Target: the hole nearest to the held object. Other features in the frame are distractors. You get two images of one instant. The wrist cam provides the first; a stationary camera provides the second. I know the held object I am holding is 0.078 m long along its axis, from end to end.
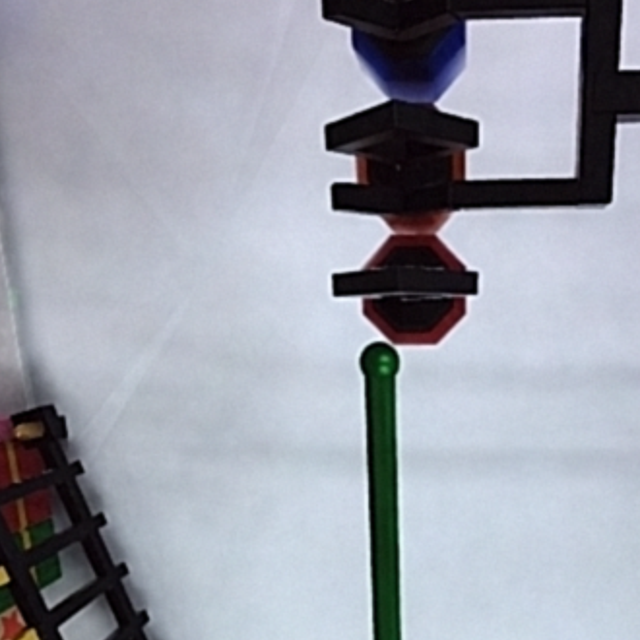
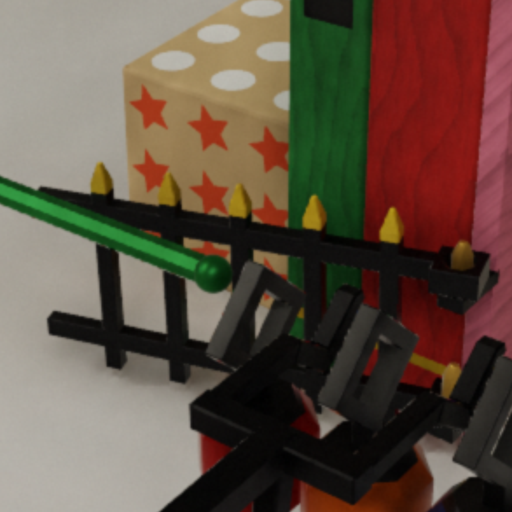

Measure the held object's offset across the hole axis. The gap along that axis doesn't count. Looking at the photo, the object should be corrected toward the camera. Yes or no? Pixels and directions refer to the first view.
No
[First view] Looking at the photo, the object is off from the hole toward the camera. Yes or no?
Yes
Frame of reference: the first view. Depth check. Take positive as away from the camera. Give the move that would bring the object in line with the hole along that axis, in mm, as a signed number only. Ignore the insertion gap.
+2
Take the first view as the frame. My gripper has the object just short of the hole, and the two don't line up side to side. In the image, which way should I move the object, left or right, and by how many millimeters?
Right, 4 mm
